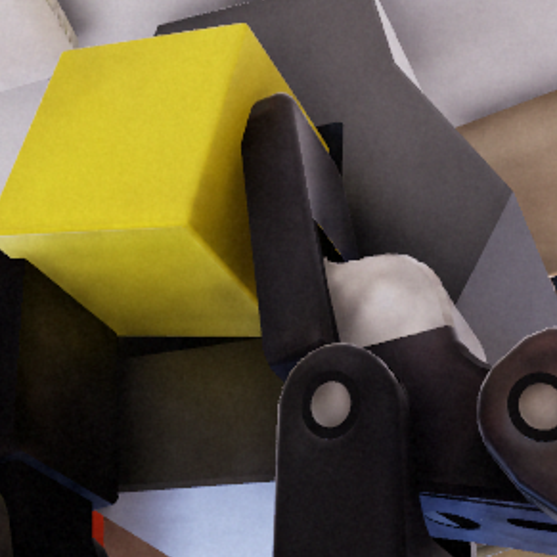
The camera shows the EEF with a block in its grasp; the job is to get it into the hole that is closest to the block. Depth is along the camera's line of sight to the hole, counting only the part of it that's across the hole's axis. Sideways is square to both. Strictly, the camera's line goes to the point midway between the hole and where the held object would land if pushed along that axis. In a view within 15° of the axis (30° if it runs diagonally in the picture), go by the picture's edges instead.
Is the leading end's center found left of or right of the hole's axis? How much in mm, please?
left, 2.1 mm

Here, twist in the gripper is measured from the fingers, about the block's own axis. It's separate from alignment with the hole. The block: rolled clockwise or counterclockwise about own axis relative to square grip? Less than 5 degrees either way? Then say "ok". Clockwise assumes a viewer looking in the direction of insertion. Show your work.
Across its leading end, its midline runs from (193, 340) to (242, 154)
Square in the fingers, that would run from (228, 334) to (211, 161)
So it's rolled about 21° clockwise
So: clockwise

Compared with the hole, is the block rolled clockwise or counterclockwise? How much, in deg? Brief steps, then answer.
Across its leading end, its midline runs from (193, 340) to (242, 154)
Matched to the hole, that would run from (208, 339) to (228, 156)
So it's rolled about 9° clockwise
So: clockwise, 9 degrees

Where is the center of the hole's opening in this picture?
(233, 235)

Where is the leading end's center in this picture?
(219, 241)

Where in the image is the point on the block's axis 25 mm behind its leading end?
(133, 144)

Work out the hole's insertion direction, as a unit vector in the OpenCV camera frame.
[0.40, 0.62, 0.67]

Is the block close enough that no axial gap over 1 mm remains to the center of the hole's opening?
yes

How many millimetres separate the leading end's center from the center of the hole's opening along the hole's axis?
1.0 mm

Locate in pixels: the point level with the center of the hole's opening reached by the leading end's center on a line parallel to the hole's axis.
(222, 244)

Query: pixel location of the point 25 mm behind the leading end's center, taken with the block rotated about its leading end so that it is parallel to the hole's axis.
(137, 144)
